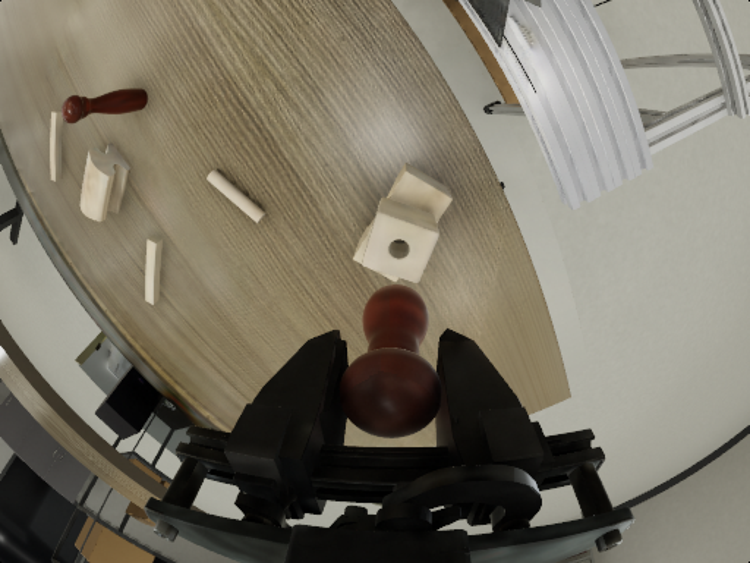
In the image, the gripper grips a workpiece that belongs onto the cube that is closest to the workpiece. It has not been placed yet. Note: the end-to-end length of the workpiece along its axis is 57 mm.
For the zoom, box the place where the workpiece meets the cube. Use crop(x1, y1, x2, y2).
crop(210, 90, 630, 510)
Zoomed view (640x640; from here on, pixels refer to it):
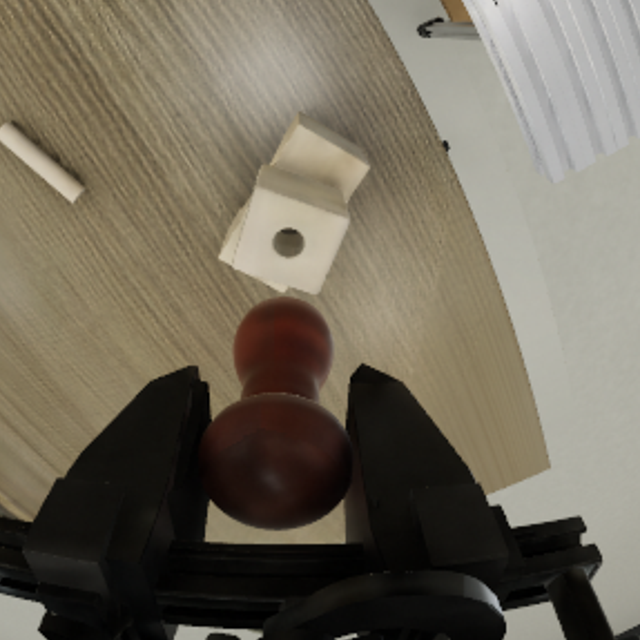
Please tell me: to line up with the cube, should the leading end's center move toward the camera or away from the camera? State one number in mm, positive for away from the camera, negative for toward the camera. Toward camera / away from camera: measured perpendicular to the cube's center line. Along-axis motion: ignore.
-10.9
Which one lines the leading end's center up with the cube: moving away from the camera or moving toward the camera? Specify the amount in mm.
10.9 mm toward
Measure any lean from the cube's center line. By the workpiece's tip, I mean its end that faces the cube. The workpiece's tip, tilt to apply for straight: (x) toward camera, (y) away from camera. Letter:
x
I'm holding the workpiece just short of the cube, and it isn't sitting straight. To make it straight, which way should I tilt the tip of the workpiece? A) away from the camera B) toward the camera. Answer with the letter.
B
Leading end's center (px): (284,337)
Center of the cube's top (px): (288,244)
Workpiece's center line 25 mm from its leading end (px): (280,393)
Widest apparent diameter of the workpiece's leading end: 93 px
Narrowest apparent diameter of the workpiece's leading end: 81 px
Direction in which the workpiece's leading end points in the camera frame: [0.09, -0.40, 0.91]
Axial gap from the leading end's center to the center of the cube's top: 33.6 mm
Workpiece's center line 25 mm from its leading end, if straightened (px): (279,403)
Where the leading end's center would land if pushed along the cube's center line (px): (287,276)
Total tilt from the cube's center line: 6°
